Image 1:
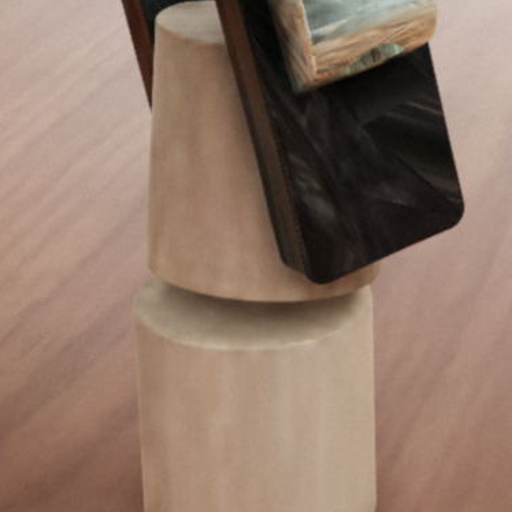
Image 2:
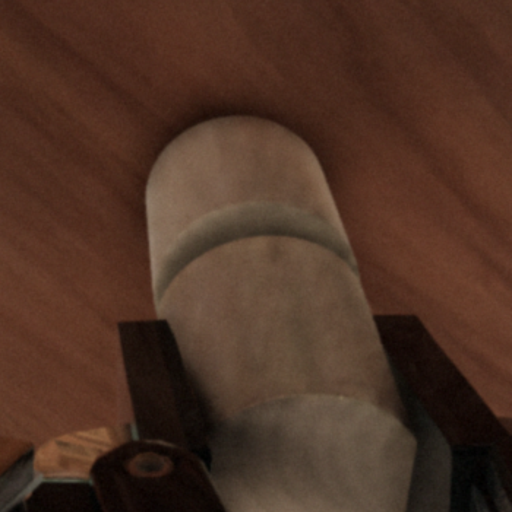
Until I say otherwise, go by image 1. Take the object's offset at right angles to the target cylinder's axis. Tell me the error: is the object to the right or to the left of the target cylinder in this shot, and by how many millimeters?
To the right, 1.4 millimeters
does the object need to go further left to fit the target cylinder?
yes
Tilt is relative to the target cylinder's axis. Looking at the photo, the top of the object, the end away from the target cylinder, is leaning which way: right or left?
right
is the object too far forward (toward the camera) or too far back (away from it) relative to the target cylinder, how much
too far back, 0.8 mm
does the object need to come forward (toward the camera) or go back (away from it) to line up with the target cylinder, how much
forward, 0.8 mm
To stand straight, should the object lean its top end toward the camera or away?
toward
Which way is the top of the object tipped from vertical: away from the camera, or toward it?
away
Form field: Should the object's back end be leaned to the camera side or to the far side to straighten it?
The back end should be leaned 5° to the camera side.
